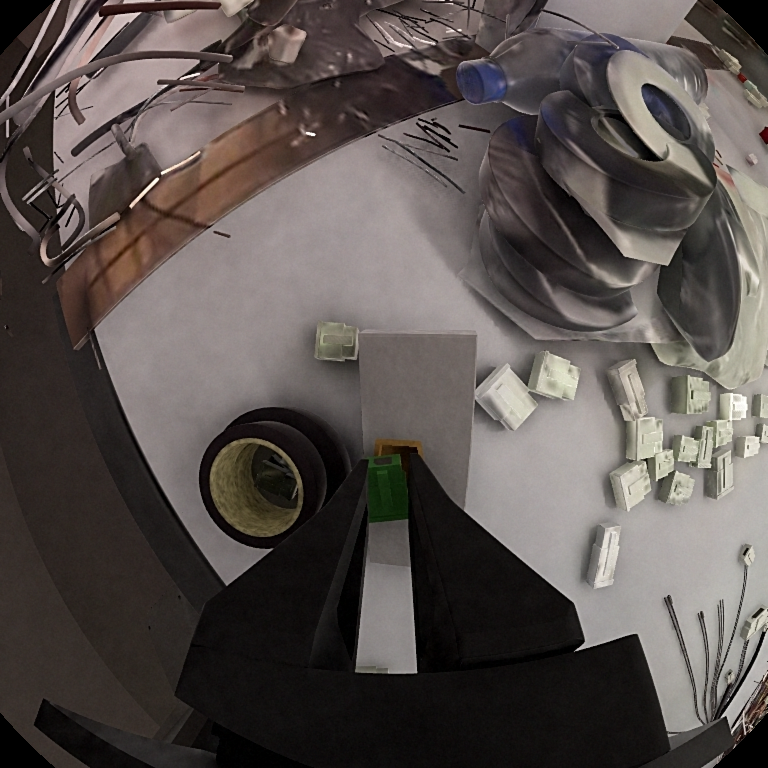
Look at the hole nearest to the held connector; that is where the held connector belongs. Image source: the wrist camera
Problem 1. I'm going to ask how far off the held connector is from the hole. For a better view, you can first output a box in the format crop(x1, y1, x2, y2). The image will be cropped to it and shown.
crop(340, 420, 450, 530)
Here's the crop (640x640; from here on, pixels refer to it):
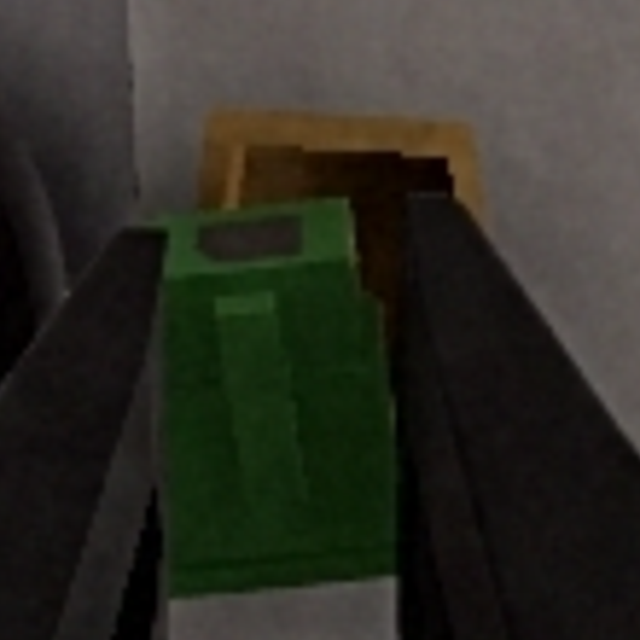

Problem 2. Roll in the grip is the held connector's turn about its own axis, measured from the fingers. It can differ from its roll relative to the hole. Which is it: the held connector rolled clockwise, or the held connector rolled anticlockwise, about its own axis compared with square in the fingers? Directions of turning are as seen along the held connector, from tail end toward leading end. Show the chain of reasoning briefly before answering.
Across its leading end, its midline runs from (152, 369) to (385, 343)
Square in the fingers, that would run from (150, 355) to (386, 357)
So it's rolled about 8° anticlockwise
Final answer: Anticlockwise

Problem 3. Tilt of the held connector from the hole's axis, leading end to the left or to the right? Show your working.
Leading end at (268, 357)
10 mm back along its center line: (265, 449)
If it were straight, that would be at (234, 451)
The difference has a component of 29.5 px to the right
At about 18.11 px/mm, that's 29.5 / 18.11 = 1.6 mm
Its tail end leans asin(1.6 / 10) = 9° that way, so its leading end points to the left
Final answer: Left

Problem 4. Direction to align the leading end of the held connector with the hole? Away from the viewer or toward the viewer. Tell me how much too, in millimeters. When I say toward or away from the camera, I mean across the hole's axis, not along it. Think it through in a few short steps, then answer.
Leading end at (268, 357), hole at (340, 312)
Gap along the axis ≈ 2.3 mm
Pushed straight in, it lands at (275, 337)
Its miss has a component of 43.4 px away from the viewer
Scale that way ≈ 13.85 px/mm
Offset = 43.4 / 13.85 = 3.1 mm
Final answer: 3.1 mm toward

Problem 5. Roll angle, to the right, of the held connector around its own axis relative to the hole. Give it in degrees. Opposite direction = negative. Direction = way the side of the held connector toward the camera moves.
-7

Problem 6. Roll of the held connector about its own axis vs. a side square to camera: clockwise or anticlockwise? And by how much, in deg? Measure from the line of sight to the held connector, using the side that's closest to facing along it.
9 degrees anticlockwise

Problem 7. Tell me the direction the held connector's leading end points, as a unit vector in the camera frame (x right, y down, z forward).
[0.02, -0.26, 0.96]

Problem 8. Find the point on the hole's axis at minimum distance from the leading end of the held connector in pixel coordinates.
(334, 332)
